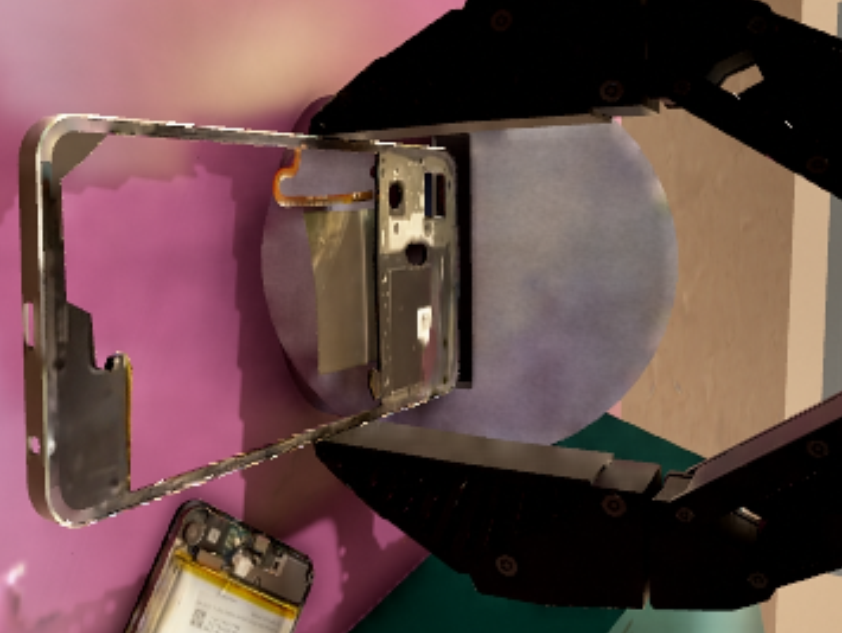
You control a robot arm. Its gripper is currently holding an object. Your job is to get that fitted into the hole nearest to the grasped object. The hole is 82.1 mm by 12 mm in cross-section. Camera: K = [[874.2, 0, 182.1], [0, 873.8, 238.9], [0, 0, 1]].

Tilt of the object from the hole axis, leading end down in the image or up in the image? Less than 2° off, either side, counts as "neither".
neither

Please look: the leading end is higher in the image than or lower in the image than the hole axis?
Lower

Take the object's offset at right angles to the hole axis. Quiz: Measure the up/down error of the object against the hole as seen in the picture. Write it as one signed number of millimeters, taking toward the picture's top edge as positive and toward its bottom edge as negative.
-2.5 mm

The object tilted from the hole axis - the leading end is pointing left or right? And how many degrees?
20° right

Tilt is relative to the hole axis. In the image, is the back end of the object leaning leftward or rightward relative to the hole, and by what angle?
Leftward, 20°

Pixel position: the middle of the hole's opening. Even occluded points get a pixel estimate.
(452, 261)

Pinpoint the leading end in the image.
(450, 269)

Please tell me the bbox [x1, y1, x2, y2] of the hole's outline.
[431, 132, 472, 389]

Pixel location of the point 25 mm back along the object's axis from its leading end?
(412, 274)

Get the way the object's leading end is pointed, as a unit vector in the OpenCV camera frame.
[0.67, -0.03, 0.74]

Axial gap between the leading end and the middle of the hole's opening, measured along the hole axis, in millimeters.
Can't tell exactly when looking along the axis: about 0 to 14 mm. A side view would help.

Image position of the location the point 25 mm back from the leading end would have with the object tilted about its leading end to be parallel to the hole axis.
(442, 273)

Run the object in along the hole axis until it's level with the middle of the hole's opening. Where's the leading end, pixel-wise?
(451, 268)

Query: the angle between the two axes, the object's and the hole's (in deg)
20
